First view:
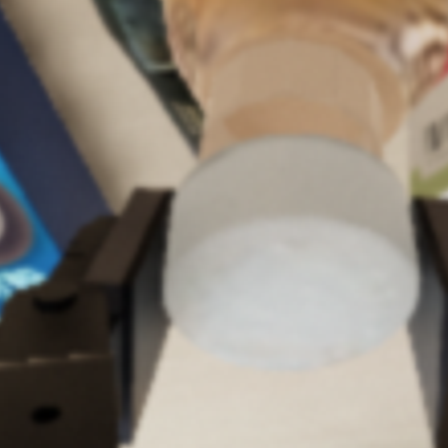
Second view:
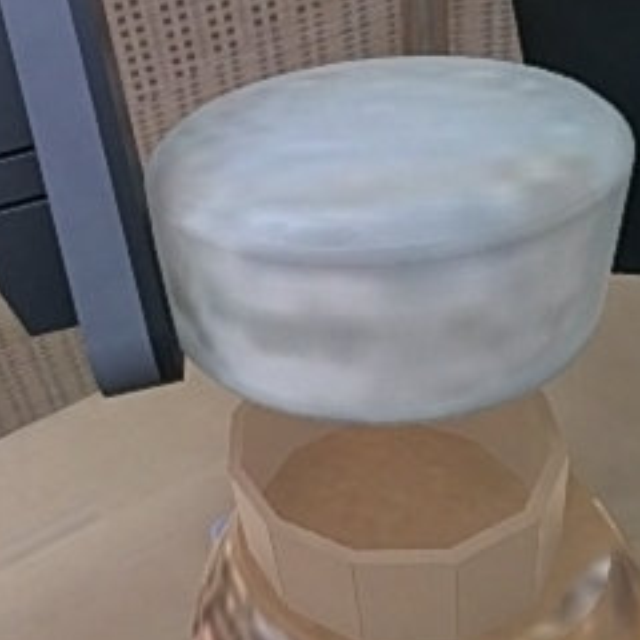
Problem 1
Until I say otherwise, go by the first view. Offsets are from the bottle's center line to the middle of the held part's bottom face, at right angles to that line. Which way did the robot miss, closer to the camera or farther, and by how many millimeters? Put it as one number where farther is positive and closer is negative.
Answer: -3.6 mm

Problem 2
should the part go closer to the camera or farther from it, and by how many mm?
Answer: farther from the camera, 3.6 mm

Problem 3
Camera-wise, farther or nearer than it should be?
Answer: Nearer

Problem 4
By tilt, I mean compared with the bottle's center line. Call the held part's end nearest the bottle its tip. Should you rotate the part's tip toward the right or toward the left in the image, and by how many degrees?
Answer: Toward the right, 5°
